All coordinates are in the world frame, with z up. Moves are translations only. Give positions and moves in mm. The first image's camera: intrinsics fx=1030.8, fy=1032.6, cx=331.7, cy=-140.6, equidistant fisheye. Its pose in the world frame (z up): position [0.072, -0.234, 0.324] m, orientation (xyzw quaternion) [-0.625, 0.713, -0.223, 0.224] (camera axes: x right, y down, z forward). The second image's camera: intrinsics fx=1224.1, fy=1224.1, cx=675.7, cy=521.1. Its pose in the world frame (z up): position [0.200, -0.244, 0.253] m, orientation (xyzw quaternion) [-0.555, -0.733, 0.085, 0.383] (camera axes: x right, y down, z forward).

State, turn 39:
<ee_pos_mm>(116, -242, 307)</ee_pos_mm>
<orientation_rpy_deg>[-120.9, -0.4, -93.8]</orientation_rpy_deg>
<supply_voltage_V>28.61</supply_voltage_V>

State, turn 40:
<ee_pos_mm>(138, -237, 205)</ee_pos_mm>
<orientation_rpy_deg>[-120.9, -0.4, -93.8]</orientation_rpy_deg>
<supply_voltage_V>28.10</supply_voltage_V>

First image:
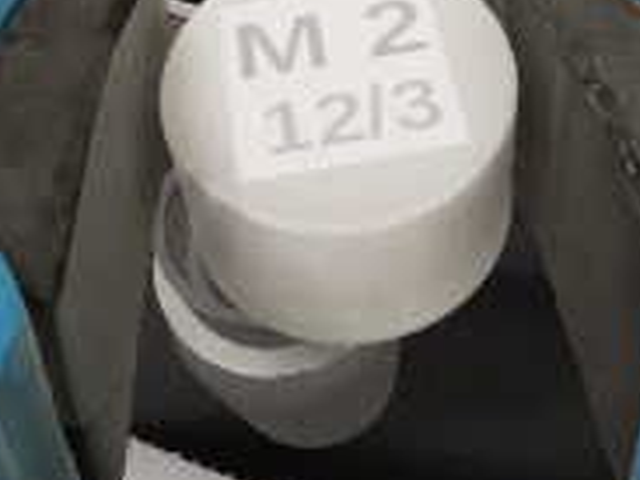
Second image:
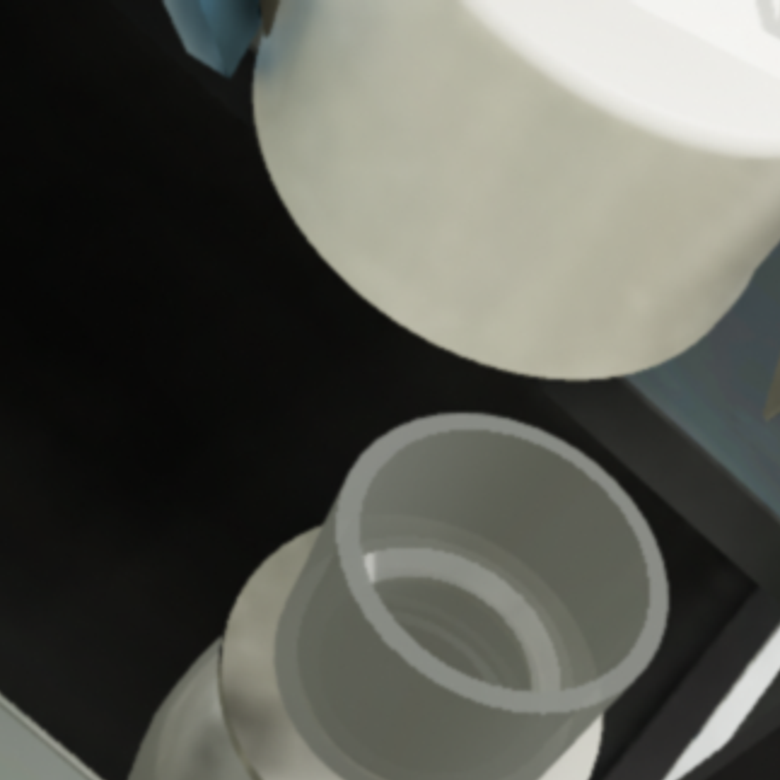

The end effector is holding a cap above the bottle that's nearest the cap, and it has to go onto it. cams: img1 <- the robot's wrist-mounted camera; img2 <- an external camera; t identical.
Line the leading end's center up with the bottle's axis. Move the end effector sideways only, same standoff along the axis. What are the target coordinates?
(148, -221, 205)

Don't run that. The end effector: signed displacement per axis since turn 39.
(22, 5, -102)
